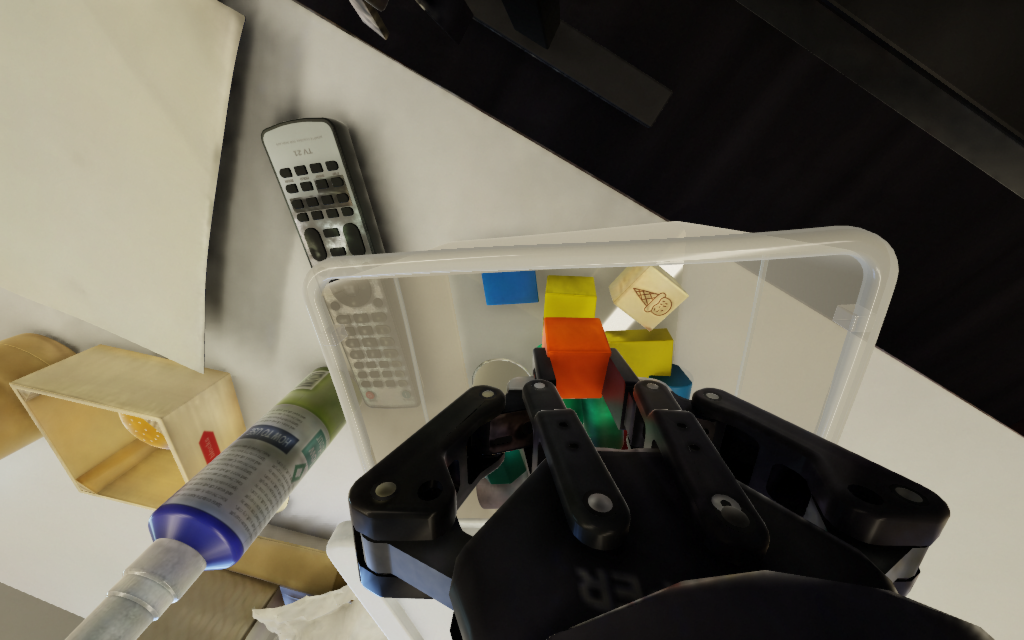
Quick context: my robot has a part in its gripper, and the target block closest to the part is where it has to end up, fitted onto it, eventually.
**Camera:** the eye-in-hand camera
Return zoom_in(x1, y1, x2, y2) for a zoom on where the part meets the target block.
zoom_in(500, 250, 650, 400)
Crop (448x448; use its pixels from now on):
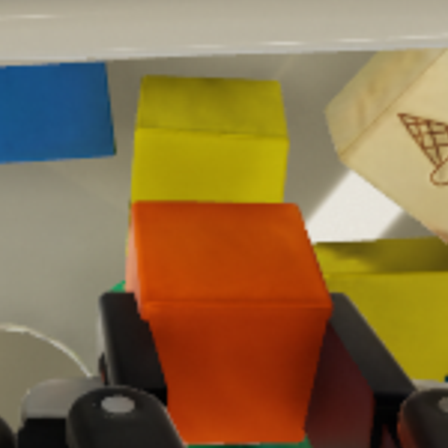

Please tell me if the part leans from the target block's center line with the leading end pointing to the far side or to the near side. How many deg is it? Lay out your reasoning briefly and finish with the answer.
If it were straight, the part would be seen about 29° from end-on
It's seen about 38° from end-on
Its tail end leans 38 - 29 = 9° to the far side, so its leading end points to the near side
Answer: 9 deg to the near side

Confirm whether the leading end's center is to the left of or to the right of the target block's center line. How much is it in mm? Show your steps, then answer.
Leading end at (205,269), target block at (205,202)
Gap along the axis ≈ 27.7 mm
Pushed straight on, it lands at (205,201)
Its miss has a component of 0.3 px left
Scale that way ≈ 5.02 px/mm
Offset = 0.3 / 5.02 = 0.1 mm
Answer: 0.1 mm left

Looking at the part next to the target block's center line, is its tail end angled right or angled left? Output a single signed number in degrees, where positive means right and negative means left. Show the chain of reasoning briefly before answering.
Leading end at (205,269)
20 mm back along its center line: (224,343)
If it were straight, that would be at (206,330)
The difference has a component of 18.8 px right
At about 6.27 px/mm, that's 18.8 / 6.27 = 3.0 mm
Its tail end leans asin(3.0 / 20) = 9° that way, so its leading end points left
Answer: 9

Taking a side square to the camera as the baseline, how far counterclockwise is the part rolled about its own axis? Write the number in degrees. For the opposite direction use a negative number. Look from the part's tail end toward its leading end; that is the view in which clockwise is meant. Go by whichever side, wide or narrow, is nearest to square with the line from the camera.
-17

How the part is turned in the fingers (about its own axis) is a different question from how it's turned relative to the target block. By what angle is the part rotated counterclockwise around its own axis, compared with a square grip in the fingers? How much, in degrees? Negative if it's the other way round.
0
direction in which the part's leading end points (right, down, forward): [-0.02, -0.56, 0.83]
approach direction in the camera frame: [0.14, -0.44, 0.89]
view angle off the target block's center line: 26 deg
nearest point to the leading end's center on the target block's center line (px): (206,269)
